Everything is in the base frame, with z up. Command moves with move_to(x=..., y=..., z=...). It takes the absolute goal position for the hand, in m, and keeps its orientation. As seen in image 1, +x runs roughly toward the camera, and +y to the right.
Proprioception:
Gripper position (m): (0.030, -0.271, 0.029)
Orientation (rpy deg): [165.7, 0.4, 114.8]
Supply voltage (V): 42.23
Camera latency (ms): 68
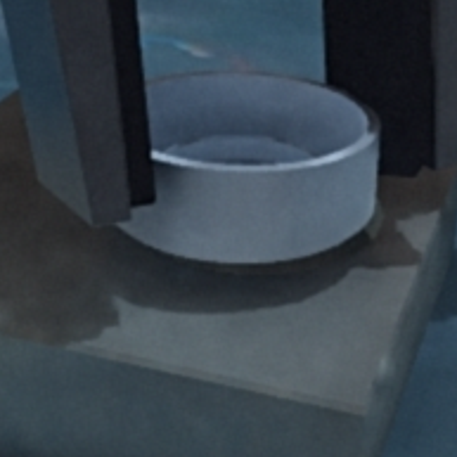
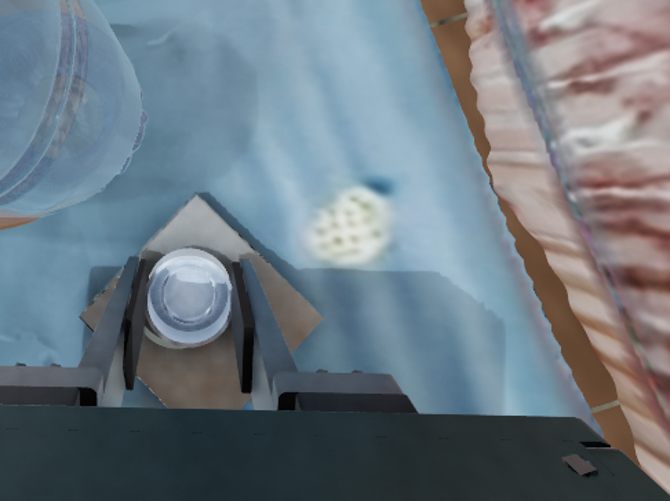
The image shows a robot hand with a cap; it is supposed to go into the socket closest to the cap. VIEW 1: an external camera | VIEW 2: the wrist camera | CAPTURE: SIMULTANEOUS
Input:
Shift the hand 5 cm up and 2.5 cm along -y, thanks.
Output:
move_to(x=0.030, y=-0.296, z=0.079)
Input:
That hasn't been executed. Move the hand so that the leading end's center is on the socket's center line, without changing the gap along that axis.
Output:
move_to(x=0.022, y=-0.269, z=0.029)
